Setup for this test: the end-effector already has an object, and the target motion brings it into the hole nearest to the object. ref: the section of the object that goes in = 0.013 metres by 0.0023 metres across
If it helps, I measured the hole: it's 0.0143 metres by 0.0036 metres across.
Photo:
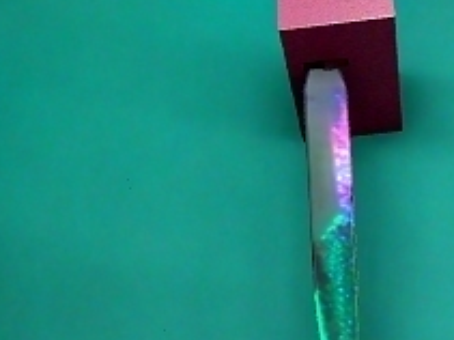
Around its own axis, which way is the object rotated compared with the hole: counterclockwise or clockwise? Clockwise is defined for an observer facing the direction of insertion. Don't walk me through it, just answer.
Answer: clockwise
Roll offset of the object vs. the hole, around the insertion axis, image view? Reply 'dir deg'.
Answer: cw 6.1
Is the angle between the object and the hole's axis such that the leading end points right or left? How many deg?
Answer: 0.3 deg right
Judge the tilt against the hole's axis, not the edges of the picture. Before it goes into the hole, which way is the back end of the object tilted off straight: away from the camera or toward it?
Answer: The back end is tilted 2.3° away from the camera.
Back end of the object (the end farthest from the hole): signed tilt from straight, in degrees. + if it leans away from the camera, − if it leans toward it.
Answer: 2.3°
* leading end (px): x=323, y=71
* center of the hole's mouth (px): x=325, y=64
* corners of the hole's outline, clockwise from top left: x=300, y=63, x=348, y=57, x=349, y=66, x=302, y=71
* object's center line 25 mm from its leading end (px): x=327, y=135
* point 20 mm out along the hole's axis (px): x=328, y=112
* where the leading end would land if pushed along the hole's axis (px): x=323, y=68
